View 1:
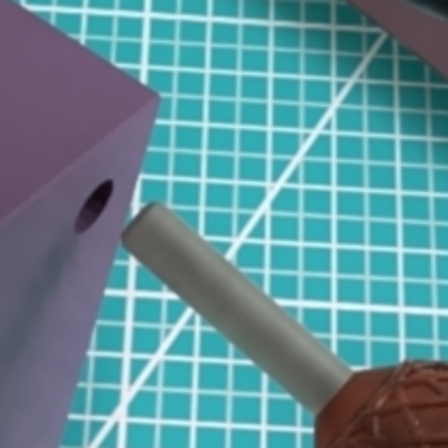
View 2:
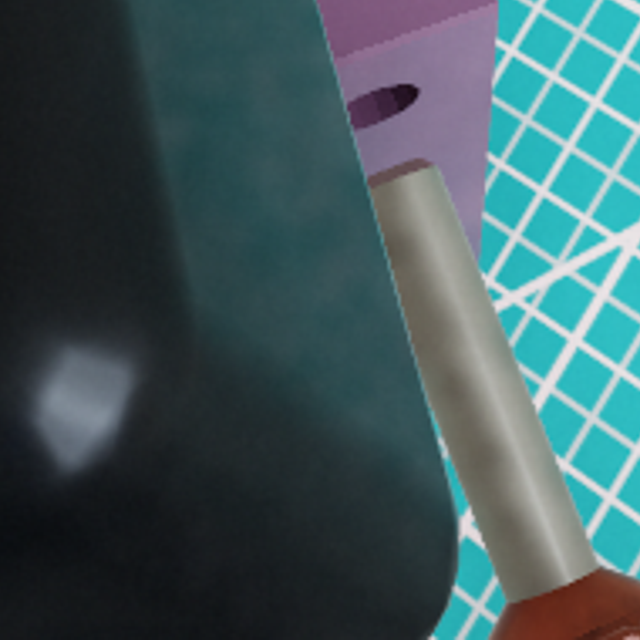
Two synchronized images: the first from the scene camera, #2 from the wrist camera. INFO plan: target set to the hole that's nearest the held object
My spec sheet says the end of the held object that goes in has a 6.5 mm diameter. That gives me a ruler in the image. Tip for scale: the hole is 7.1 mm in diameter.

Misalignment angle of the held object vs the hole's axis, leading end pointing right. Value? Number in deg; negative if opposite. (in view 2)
0
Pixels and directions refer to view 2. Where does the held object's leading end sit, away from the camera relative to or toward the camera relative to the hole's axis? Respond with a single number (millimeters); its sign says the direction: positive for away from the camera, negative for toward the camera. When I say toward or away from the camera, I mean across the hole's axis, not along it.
-3.2
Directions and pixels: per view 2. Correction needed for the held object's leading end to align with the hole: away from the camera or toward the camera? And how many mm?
Away, 3.2 mm
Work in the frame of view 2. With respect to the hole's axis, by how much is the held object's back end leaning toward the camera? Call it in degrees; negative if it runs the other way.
-13
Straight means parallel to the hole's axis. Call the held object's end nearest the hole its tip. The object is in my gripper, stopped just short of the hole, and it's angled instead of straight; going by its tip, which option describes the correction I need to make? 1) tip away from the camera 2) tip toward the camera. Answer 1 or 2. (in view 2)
1
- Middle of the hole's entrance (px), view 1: (94, 206)
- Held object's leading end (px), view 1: (135, 218)
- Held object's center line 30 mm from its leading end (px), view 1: (345, 403)
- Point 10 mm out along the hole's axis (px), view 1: (166, 255)
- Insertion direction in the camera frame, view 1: [-0.81, -0.54, 0.23]
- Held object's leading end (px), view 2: (388, 171)
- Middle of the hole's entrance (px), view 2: (373, 108)
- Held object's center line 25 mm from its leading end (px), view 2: (531, 530)
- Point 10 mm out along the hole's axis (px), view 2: (424, 237)
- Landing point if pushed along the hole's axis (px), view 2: (359, 98)
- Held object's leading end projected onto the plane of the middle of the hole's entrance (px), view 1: (94, 191)
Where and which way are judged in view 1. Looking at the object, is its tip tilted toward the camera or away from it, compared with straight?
toward
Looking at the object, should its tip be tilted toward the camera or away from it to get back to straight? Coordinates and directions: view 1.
away
